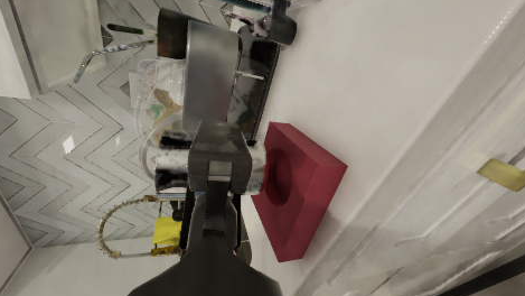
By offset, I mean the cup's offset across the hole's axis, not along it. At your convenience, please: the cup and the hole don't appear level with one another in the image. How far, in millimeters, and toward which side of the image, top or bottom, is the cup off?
Toward the top, 9 mm
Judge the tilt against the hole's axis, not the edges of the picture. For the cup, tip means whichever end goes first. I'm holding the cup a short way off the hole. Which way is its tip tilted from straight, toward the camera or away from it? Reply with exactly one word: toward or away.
toward
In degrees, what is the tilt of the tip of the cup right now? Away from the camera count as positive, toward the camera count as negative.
-7°
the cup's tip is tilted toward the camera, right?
yes
